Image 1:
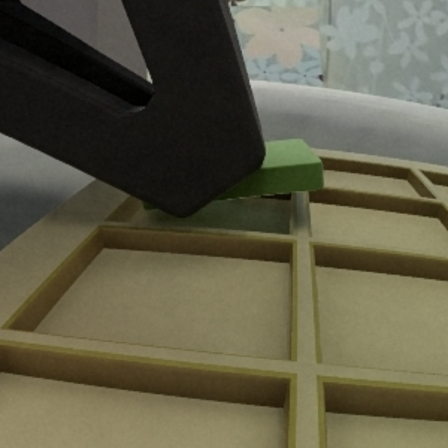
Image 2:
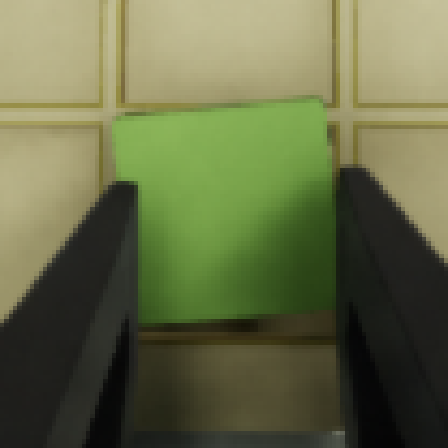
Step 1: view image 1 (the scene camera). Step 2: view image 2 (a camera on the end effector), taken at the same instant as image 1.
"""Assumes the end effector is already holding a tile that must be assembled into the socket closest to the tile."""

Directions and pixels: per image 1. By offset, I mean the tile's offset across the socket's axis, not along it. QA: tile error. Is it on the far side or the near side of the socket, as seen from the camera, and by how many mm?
Near side, 0.8 mm
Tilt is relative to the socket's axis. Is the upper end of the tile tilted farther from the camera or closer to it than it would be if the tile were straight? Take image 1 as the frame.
farther
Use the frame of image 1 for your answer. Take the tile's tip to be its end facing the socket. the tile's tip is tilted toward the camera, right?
yes
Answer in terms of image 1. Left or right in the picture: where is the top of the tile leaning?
Left
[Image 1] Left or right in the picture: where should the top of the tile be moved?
Right
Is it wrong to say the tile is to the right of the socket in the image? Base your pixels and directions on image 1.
No
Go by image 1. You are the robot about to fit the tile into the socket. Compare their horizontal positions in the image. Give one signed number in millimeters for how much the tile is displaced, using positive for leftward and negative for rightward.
-3.3 mm
